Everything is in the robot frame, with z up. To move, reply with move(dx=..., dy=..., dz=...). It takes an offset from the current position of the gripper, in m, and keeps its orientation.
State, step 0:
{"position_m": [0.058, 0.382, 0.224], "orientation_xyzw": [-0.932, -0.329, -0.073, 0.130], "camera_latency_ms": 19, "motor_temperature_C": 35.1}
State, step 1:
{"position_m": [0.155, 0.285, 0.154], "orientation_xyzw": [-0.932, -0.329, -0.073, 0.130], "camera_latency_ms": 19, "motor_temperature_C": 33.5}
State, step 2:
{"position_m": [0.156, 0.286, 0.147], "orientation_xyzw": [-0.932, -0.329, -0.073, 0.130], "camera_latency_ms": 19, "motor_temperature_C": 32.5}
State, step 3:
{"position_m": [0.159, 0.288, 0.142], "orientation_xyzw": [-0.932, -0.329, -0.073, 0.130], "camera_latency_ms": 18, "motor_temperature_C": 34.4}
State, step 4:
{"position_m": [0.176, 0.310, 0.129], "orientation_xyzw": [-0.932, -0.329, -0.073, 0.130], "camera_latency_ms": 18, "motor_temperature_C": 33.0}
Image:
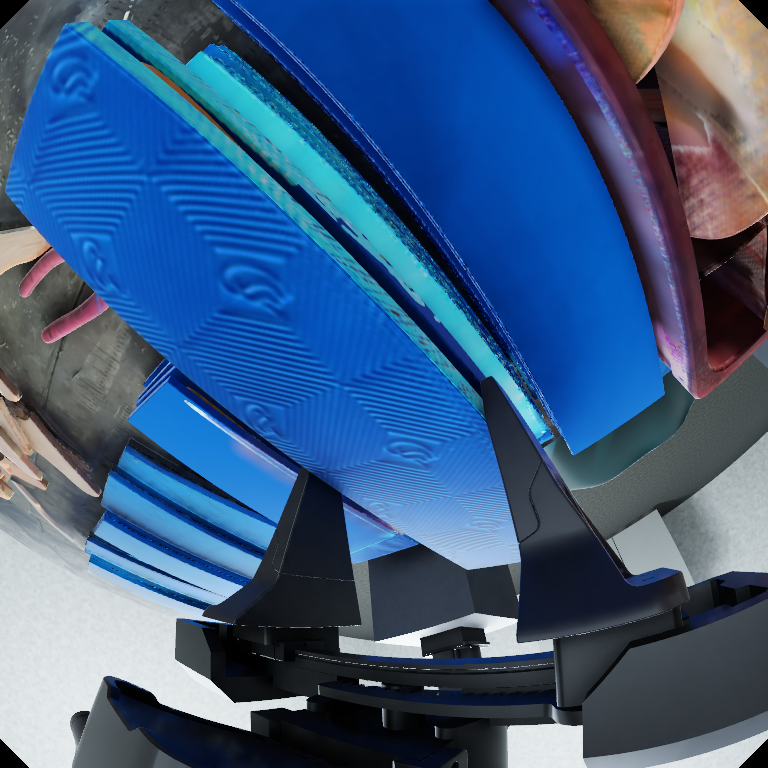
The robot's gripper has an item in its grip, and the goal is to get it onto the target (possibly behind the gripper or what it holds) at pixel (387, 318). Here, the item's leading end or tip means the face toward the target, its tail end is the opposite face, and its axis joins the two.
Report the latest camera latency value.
18 ms
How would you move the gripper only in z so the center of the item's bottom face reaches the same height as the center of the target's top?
move(dx=0.000, dy=0.000, dz=-0.049)
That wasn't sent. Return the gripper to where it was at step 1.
move(dx=-0.021, dy=-0.025, dz=0.025)
